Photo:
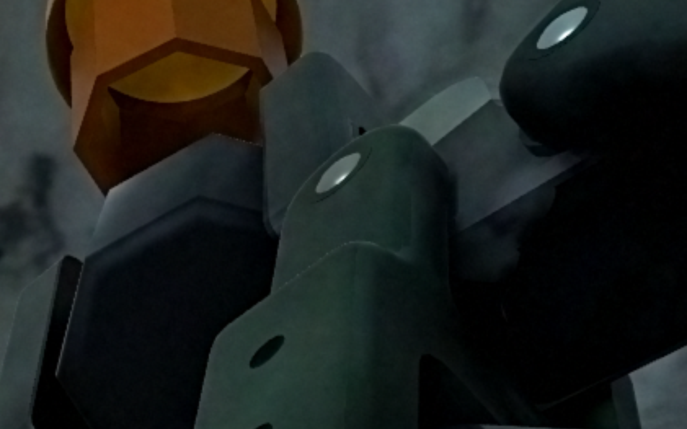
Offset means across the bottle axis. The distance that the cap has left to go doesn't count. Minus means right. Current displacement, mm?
-3 mm

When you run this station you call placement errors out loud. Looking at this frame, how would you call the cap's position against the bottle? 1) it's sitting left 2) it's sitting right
2

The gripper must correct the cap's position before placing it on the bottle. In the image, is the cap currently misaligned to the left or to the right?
To the right

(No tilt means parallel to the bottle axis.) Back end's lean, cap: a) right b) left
b

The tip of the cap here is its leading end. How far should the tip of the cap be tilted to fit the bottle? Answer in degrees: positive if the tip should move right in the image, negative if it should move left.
-5.7°

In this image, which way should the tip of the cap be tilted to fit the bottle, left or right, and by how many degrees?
Left, 5.7 degrees

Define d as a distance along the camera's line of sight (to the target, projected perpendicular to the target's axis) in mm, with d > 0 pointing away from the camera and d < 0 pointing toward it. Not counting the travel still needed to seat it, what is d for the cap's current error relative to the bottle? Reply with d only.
3

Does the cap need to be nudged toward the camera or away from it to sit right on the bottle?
Toward it

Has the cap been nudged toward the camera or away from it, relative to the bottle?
Away from it

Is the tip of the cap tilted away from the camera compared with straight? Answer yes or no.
yes

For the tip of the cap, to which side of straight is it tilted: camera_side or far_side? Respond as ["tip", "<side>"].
["tip", "far_side"]

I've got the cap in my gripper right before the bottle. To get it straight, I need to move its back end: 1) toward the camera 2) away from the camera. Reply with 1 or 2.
2
